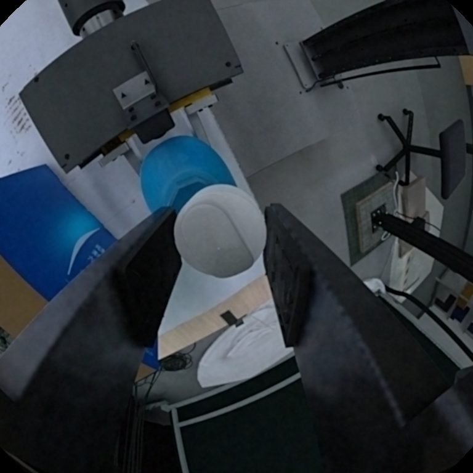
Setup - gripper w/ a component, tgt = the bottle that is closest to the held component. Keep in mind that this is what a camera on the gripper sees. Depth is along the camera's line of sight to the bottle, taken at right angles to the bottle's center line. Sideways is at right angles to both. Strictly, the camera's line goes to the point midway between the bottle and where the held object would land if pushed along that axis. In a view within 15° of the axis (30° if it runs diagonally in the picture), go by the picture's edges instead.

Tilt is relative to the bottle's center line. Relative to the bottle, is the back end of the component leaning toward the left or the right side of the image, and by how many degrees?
Toward the left side, 12.9 degrees
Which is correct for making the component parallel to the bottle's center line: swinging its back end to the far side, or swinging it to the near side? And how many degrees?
7.5° to the far side
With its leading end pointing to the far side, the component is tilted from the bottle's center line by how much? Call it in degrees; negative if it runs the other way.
7.5
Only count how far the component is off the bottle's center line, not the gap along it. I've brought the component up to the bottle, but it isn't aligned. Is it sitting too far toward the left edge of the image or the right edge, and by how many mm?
The right edge, 6.2 mm
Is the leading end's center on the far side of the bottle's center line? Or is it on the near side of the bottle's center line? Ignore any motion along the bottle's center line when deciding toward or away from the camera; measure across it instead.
far side
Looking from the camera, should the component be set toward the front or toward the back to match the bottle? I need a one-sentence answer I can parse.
It should be set toward the front.
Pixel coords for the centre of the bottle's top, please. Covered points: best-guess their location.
[196, 207]
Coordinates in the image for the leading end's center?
[221, 222]
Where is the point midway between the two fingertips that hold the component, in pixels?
[221, 237]
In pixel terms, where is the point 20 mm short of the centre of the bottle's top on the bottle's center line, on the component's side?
[203, 221]
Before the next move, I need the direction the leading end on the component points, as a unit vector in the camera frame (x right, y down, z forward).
[-0.02, -0.39, 0.92]
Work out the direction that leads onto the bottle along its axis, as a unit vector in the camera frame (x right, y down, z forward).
[-0.28, -0.39, 0.88]
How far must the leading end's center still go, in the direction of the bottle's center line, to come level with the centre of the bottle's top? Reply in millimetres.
13.5 mm
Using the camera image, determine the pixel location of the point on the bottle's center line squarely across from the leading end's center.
[200, 216]
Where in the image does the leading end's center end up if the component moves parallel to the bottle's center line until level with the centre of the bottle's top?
[215, 212]
